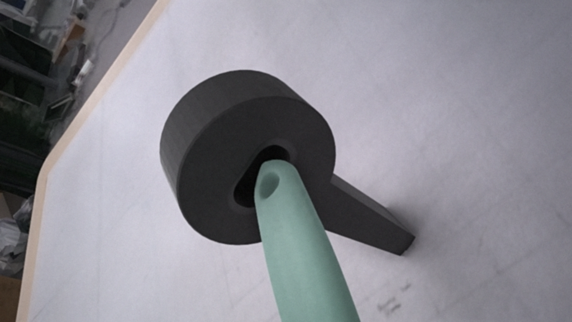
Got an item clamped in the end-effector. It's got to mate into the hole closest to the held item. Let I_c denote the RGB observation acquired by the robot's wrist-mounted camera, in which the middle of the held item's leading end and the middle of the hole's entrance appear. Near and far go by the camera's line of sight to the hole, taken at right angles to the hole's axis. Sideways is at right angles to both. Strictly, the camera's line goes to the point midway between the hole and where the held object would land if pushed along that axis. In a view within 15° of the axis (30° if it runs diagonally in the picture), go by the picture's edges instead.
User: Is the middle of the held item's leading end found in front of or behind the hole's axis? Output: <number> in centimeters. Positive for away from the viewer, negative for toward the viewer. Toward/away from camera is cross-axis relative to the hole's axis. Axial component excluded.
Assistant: -0.22
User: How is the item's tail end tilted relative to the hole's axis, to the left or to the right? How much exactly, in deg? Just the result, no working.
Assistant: 14° left
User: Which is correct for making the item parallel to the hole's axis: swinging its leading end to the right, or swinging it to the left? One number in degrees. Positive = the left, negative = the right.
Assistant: 14
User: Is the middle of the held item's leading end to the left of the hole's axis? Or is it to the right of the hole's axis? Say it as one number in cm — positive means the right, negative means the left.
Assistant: 0.35
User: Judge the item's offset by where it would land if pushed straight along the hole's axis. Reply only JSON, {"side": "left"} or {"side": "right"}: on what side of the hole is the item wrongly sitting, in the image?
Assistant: {"side": "right"}
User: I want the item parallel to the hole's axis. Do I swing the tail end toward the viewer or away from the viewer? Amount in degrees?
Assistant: 6° toward
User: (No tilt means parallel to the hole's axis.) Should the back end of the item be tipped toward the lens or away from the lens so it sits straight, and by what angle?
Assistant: Toward the lens, 6°
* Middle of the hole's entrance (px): (262, 177)
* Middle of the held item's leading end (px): (270, 166)
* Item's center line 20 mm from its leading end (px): (289, 223)
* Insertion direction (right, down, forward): [-0.41, -0.48, 0.78]
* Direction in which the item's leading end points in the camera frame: [-0.25, -0.68, 0.69]
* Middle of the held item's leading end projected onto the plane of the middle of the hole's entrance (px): (268, 164)
